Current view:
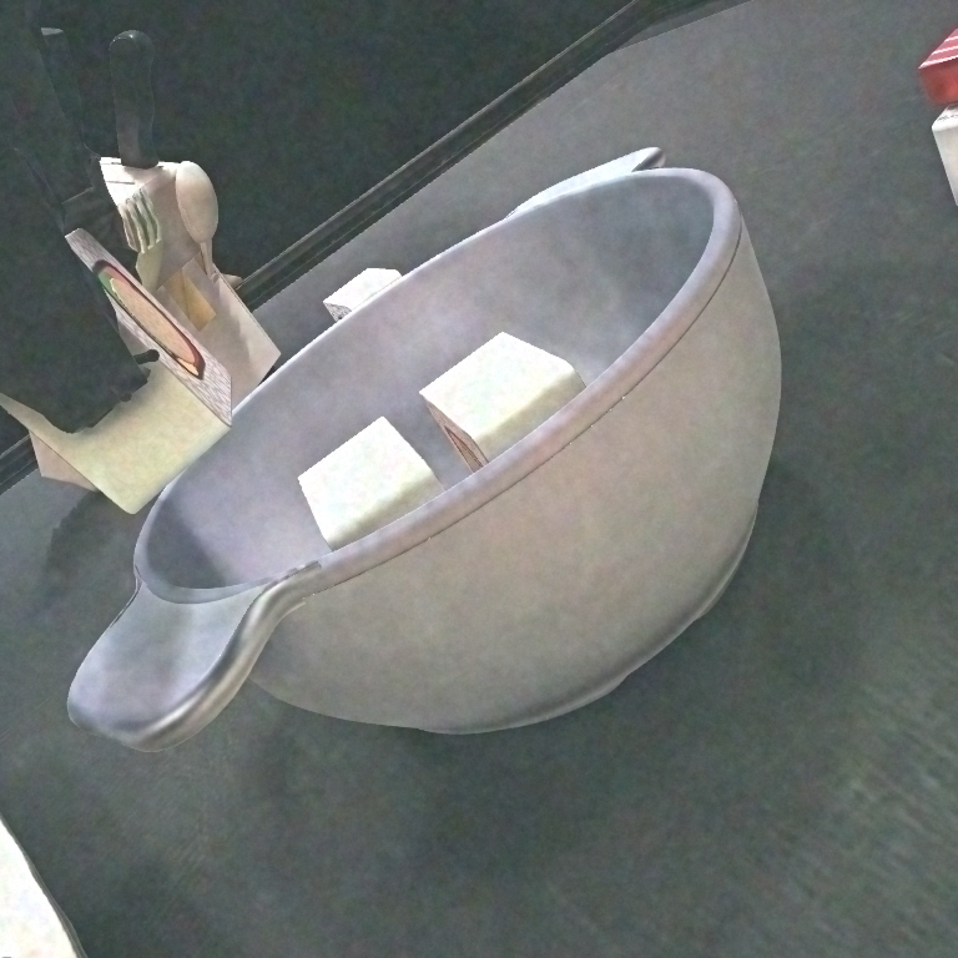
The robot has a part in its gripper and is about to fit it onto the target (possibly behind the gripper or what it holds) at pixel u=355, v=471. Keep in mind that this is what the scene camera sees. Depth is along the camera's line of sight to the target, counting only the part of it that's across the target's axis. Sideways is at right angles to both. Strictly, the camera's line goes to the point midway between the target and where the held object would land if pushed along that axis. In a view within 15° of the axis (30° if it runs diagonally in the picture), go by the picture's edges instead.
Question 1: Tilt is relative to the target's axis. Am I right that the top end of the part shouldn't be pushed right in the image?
No
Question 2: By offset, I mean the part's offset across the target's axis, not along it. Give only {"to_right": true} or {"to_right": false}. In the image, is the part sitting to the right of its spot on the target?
{"to_right": false}
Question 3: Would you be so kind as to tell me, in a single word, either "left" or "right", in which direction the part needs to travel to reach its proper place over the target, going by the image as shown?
right
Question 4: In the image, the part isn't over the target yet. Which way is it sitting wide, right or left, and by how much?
Left, 8.3 mm
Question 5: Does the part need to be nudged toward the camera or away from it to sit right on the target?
Toward it
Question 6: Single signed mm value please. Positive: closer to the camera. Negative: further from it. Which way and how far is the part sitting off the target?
-4.7
